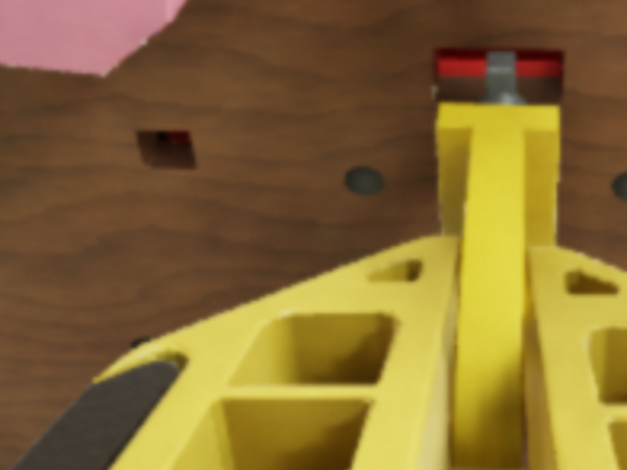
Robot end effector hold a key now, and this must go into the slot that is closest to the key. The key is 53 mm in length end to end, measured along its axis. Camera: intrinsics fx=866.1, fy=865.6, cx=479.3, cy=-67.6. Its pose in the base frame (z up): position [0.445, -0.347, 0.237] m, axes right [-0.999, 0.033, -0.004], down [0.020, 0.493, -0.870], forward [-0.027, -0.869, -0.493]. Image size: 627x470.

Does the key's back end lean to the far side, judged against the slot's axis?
yes
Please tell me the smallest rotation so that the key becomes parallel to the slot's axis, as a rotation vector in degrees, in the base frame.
[2, 0, 1]
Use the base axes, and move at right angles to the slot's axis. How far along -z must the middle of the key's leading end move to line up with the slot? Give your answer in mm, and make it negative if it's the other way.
-2.7
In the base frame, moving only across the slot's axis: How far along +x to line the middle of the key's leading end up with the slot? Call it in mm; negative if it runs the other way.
0.4
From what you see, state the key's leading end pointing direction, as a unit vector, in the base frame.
[-0.08, -1.00, 0.02]
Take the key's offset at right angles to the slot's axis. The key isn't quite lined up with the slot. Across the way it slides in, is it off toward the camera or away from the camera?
away
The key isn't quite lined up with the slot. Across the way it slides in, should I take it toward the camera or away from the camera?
toward
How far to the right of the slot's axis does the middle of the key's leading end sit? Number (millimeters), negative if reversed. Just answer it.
0.4
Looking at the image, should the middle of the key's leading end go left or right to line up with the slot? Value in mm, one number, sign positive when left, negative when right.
0.4
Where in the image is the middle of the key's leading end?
(501, 96)
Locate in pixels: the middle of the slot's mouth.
(498, 75)
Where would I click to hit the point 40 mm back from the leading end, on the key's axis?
(492, 367)
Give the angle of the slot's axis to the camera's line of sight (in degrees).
38 degrees
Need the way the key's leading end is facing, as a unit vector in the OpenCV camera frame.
[0.04, -0.51, 0.86]
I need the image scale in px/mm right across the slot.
7.2
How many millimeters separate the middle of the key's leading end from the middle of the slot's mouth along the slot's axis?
1.1 mm
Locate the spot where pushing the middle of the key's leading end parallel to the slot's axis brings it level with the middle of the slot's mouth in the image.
(501, 91)
